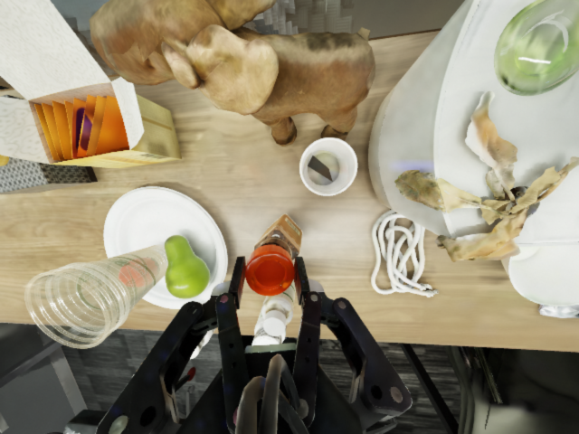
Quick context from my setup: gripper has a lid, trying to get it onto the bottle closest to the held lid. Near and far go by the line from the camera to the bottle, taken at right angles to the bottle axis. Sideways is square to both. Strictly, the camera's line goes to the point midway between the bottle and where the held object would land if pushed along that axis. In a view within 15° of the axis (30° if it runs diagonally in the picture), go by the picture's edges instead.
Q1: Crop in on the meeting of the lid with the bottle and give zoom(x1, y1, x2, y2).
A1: zoom(230, 230, 330, 330)
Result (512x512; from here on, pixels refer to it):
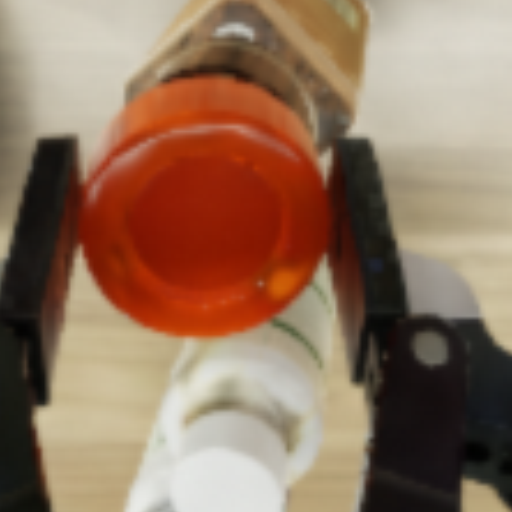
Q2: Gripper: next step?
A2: Swing the lid's rear end 11.8° to the left and 6.2° away from the viewer, pivoting on its leading end. Shift the lid 1 mm toward the viewer. Then push it straight on.
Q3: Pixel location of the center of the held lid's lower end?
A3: (205, 187)
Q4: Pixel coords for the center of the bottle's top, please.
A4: (217, 152)
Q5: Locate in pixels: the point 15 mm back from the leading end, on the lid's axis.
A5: (207, 229)
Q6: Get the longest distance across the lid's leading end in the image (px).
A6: 236 px
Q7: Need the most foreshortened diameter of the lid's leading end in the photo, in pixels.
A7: 215 px
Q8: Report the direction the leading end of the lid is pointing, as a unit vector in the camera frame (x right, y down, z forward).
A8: [-0.13, -0.21, 0.97]
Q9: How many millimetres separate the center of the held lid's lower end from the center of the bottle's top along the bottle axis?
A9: 13 mm
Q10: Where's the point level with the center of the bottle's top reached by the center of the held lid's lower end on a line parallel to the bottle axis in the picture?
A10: (218, 155)
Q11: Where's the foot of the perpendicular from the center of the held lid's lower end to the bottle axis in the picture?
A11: (204, 183)
